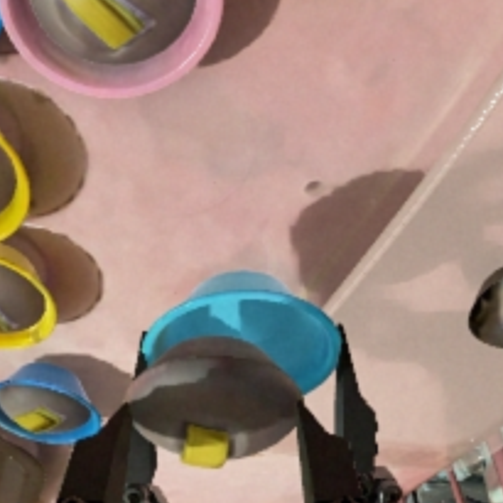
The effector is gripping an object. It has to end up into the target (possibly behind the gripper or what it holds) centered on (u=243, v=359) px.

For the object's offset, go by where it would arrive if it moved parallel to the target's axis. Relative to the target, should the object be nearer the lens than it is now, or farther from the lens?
Farther

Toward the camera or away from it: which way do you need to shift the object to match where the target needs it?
Away
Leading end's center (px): (215, 368)
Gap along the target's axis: 7 mm
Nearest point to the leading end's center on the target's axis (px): (244, 375)
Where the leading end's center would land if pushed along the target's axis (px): (215, 352)
